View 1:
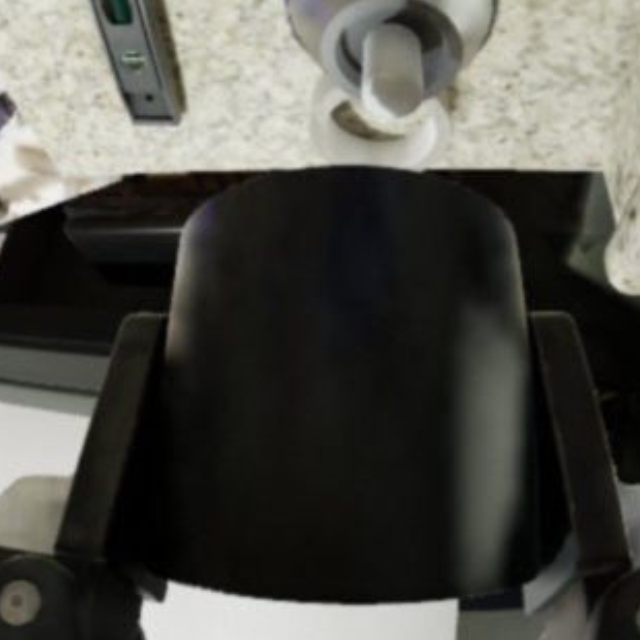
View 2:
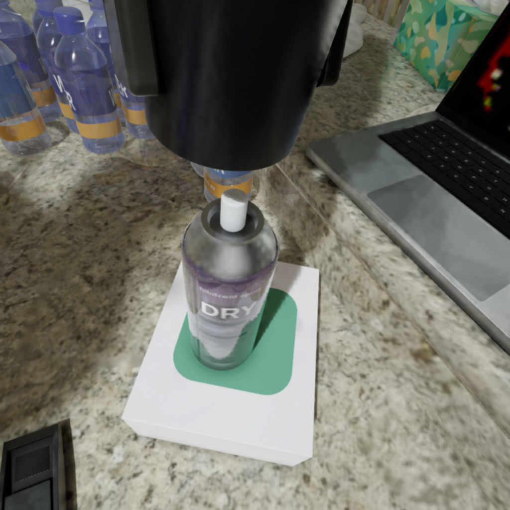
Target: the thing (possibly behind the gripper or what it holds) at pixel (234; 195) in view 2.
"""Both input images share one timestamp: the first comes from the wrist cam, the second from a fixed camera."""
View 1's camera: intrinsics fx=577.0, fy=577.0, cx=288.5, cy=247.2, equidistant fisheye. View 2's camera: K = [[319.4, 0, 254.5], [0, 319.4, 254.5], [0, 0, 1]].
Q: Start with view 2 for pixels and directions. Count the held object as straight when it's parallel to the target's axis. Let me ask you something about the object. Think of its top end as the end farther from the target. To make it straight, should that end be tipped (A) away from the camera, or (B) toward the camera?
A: A

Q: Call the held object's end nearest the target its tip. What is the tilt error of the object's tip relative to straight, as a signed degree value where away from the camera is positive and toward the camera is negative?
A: +3.9°

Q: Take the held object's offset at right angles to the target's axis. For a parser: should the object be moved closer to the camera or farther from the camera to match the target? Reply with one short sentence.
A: It should be moved farther from the camera.

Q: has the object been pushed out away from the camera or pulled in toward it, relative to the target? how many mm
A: pulled in toward the camera, 3.0 mm

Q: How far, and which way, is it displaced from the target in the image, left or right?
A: 6.0 mm left

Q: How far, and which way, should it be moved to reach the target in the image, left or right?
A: 6.0 mm right

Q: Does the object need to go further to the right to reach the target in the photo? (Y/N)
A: Y

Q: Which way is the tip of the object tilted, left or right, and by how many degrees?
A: Left, 5.6 degrees

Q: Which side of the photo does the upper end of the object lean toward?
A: The right.

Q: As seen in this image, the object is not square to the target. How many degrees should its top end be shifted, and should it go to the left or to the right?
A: 5.6 degrees, to the left
